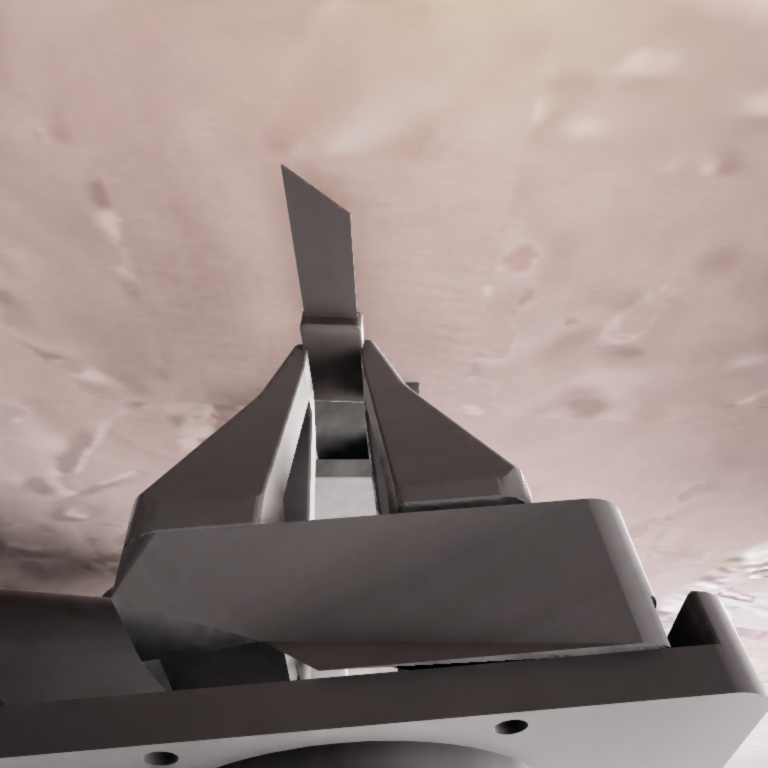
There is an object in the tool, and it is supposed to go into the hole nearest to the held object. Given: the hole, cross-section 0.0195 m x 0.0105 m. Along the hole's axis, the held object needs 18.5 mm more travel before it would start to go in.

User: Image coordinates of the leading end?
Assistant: (339, 395)
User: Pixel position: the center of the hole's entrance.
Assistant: (346, 443)
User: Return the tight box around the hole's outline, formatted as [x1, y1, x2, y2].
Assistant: [309, 427, 381, 459]
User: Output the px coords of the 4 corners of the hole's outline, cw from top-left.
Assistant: (312, 427), (381, 427), (380, 459), (309, 459)
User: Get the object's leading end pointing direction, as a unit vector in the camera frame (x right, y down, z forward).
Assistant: [0.02, 0.60, 0.80]
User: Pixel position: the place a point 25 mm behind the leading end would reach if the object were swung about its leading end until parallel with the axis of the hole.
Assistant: (332, 332)
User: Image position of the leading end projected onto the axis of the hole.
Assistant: (341, 405)
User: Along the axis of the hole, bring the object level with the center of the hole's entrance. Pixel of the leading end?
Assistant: (344, 433)
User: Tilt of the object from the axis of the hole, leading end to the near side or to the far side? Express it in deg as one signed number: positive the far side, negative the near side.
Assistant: 0
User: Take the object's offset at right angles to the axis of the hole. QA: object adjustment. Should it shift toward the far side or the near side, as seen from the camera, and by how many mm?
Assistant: Near side, 3.2 mm
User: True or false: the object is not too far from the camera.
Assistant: False
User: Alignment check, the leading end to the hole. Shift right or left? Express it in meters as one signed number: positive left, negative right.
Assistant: -0.0002
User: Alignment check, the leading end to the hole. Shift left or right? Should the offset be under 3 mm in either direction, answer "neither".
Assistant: neither
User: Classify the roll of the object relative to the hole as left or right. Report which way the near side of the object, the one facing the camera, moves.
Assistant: left
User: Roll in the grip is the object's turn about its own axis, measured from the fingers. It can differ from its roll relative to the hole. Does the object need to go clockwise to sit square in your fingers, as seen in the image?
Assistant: No
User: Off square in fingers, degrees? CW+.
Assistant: +8°
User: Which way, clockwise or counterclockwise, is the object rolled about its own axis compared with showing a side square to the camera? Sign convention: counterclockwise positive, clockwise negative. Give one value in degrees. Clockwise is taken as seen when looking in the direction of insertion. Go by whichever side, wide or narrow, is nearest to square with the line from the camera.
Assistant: -11
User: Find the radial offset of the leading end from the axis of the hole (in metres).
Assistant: 0.0032
